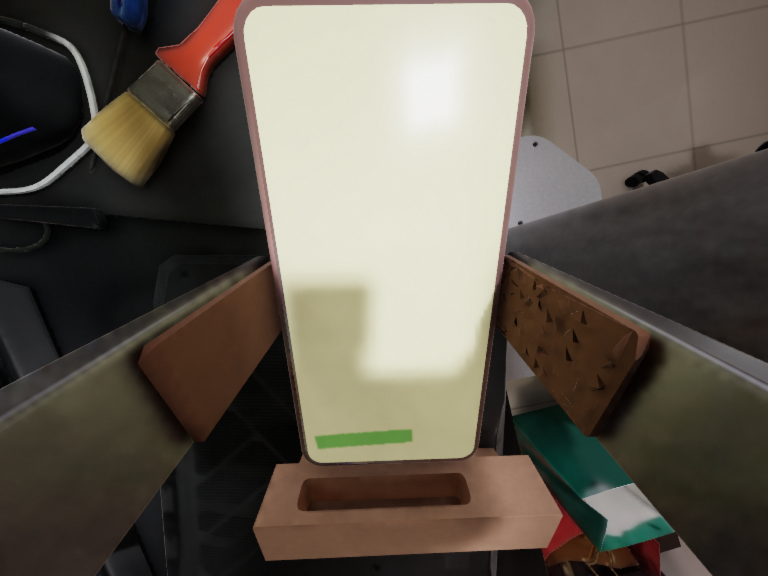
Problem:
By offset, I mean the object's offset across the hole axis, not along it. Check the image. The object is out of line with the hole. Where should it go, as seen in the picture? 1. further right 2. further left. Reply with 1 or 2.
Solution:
2

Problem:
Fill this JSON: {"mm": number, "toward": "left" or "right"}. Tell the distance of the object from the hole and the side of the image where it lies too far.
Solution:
{"mm": 2.7, "toward": "right"}

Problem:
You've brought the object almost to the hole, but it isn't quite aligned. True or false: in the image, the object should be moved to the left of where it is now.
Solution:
True

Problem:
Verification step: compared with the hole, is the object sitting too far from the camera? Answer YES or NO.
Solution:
YES

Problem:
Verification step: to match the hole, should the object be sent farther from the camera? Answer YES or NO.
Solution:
NO

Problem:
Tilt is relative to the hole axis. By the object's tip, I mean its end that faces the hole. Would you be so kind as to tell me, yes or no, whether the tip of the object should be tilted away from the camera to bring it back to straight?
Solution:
Yes

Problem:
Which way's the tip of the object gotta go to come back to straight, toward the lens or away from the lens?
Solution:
Away
